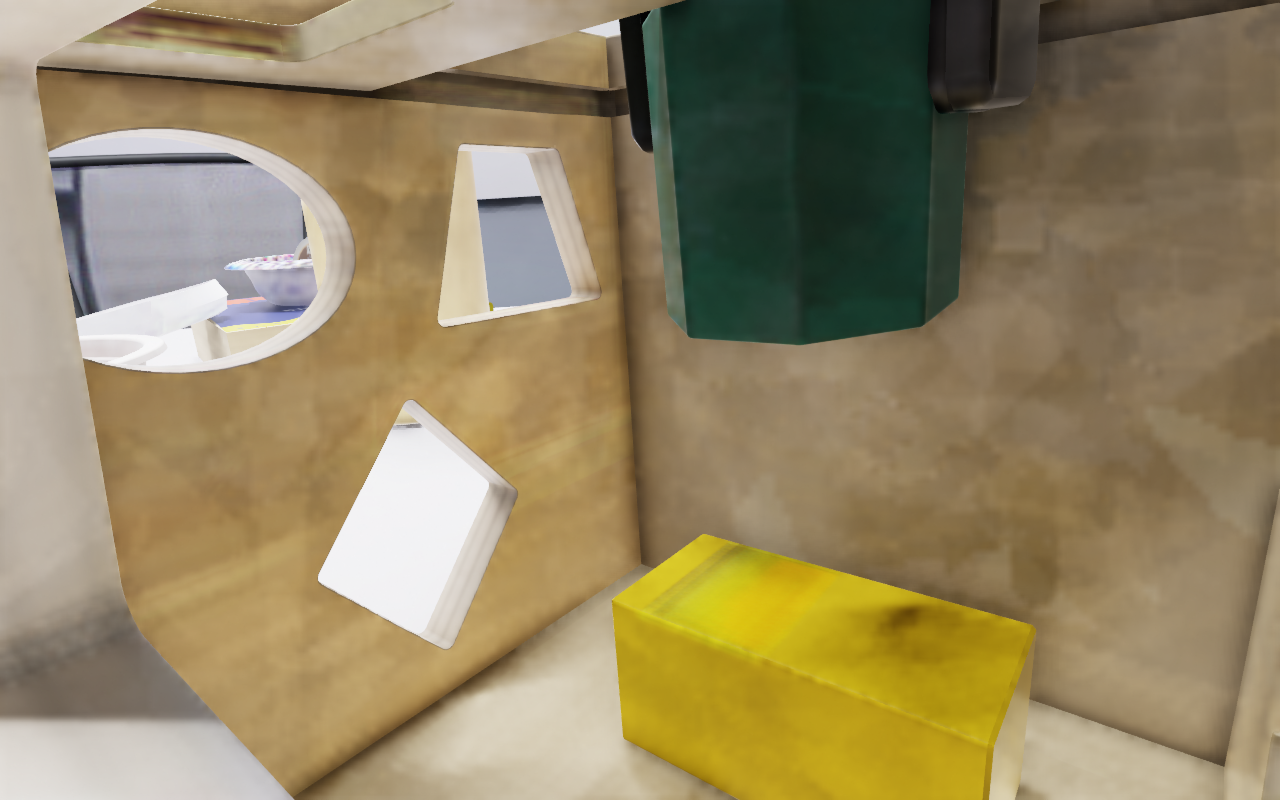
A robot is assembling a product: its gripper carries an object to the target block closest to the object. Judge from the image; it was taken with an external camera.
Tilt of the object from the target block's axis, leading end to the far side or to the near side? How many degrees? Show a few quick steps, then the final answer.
If it were straight, the object would be seen about 81° from end-on
It's seen about 77° from end-on
Its top leans 81 - 77 = 4° to the near side, so its leading end points to the far side
=> 4 deg to the far side

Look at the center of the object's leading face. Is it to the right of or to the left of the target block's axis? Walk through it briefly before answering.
Leading end at [805, 308], target block at [809, 610]
Gap along the axis ≈ 47.5 mm
Pushed straight on, it lands at [804, 602]
Its miss has a component of 5.4 px left
Scale that way ≈ 6.47 px/mm
Offset = 5.4 / 6.47 = 0.8 mm
=> left

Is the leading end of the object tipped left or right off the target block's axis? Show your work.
Leading end at [805, 308]
30 mm back along its center line: [796, 79]
If it were straight, that would be at [805, 80]
The difference has a component of 9.3 px left
At about 7.95 px/mm, that's 9.3 / 7.95 = 1.2 mm
Its top leans asin(1.2 / 30) = 2° that way, so its leading end points right
=> right

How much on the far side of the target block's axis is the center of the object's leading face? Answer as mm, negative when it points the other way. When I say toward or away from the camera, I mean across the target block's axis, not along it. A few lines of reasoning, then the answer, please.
Leading end at [805, 308], target block at [809, 610]
Gap along the axis ≈ 47.5 mm
Pushed straight on, it lands at [804, 602]
Its miss has a component of 7.1 px to the far side
Scale that way ≈ 3.47 px/mm
Offset = 7.1 / 3.47 = 2.0 mm
=> 2.0
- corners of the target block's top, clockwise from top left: [607, 598], [702, 530], [1039, 623], [993, 746]
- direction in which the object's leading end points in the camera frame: [0.12, 0.94, 0.33]
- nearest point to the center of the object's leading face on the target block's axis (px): [811, 310]
